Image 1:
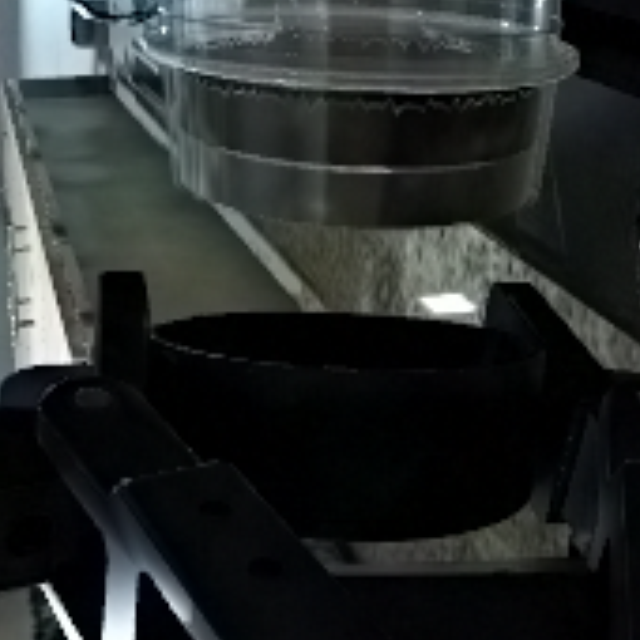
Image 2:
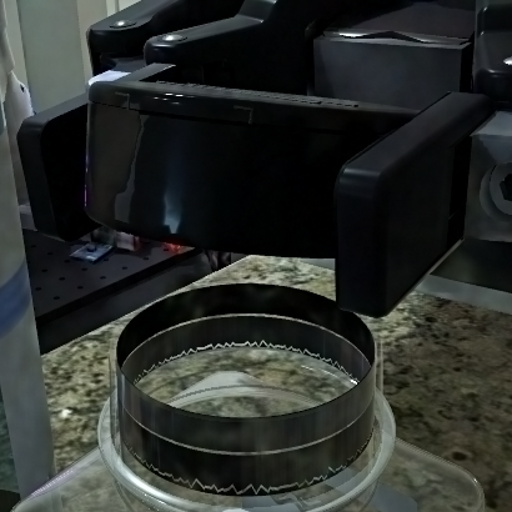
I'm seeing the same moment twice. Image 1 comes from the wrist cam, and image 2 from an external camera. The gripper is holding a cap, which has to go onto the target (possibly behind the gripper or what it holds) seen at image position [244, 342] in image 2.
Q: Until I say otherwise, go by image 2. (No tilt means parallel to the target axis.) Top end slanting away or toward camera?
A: away
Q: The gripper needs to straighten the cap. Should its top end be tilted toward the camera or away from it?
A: toward
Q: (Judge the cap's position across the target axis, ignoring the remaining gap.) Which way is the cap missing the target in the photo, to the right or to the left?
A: It's missing it to the right.
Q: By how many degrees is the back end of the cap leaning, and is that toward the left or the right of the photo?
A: 6°, toward the right.
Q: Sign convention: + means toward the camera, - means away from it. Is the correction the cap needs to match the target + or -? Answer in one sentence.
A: The correction is +.
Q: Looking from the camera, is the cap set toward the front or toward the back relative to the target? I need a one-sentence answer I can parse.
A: It is set toward the back.
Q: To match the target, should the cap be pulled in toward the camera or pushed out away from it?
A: Pulled in
